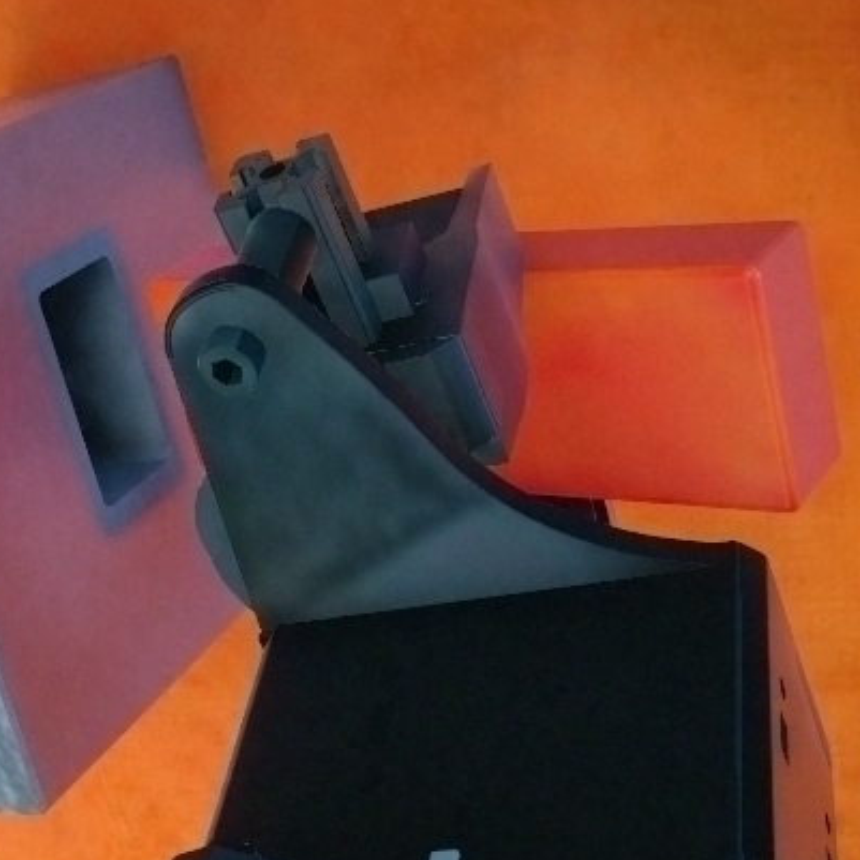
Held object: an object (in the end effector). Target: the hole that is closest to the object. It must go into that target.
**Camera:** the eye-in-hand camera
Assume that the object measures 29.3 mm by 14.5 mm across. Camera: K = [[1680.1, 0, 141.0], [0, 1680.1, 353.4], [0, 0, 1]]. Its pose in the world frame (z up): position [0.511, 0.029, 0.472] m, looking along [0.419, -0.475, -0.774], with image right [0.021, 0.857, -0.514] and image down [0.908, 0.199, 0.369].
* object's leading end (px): (201, 357)
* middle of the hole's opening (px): (106, 380)
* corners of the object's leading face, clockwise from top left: (141, 282), (204, 243), (256, 426), (197, 471)
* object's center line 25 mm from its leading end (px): (342, 359)
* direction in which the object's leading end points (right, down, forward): [-0.73, -0.01, 0.68]
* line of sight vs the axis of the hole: 53.0°
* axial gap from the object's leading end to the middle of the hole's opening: 15.7 mm
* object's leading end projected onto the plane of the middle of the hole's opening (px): (113, 368)
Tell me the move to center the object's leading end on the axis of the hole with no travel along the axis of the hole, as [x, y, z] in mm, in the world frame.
[0.9, 0.3, 2.4]
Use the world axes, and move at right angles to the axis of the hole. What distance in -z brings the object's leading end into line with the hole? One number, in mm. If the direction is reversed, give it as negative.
-2.4
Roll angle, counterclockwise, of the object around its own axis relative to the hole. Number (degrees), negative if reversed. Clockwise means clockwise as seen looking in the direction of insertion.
3.2
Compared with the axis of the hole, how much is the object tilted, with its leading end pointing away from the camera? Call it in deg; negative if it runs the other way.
7.5
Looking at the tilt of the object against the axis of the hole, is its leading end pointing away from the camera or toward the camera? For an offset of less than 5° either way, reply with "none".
away
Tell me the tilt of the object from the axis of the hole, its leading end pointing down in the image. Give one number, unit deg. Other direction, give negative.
-6.1
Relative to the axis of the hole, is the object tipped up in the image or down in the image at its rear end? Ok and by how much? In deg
6.1° down
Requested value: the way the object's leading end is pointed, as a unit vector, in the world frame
[0.26, -0.95, -0.16]
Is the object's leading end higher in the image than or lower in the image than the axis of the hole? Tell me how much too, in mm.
1.6 mm higher
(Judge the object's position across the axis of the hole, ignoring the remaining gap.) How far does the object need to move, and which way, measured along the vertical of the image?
1.6 mm toward the bottom
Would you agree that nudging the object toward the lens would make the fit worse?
No
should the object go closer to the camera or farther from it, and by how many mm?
closer to the camera, 2.0 mm
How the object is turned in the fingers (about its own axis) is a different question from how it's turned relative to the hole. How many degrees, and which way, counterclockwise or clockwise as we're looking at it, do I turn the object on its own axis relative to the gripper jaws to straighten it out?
12.8 degrees counterclockwise
